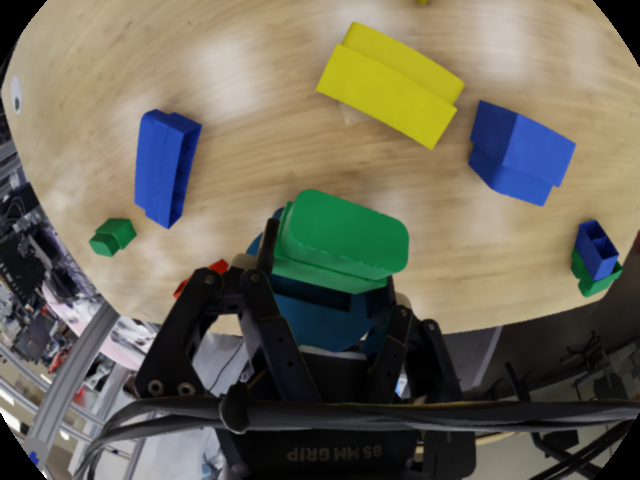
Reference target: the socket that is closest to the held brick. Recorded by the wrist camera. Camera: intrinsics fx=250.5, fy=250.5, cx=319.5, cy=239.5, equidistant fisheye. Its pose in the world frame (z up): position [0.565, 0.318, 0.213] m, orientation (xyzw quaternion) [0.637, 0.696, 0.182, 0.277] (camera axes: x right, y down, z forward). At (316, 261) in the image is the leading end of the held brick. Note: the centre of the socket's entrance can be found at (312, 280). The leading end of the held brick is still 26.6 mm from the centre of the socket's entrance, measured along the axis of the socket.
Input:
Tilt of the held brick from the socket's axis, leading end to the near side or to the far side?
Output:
far side
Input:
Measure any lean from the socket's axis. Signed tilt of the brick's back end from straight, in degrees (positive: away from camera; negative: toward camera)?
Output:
-3°
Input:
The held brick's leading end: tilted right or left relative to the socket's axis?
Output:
left
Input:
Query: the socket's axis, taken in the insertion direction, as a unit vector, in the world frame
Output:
[0.90, -0.15, -0.42]
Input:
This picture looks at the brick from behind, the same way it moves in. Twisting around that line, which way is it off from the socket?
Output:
Counterclockwise.
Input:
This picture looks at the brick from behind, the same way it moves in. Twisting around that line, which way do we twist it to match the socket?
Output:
Clockwise.
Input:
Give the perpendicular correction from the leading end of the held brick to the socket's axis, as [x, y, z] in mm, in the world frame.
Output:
[2.4, 0.6, 5.0]
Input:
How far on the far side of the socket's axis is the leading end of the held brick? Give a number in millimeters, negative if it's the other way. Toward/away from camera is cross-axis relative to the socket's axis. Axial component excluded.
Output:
5.4
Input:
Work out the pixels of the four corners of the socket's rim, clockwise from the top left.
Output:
(276, 249), (358, 270), (350, 312), (263, 290)
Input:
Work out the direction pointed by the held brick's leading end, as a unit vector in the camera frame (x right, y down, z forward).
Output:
[-0.32, 0.31, 0.90]
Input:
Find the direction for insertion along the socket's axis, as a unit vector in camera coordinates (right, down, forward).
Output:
[-0.12, 0.43, 0.89]
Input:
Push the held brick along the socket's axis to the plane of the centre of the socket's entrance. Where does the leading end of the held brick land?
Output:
(312, 273)
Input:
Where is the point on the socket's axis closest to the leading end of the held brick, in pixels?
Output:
(316, 269)
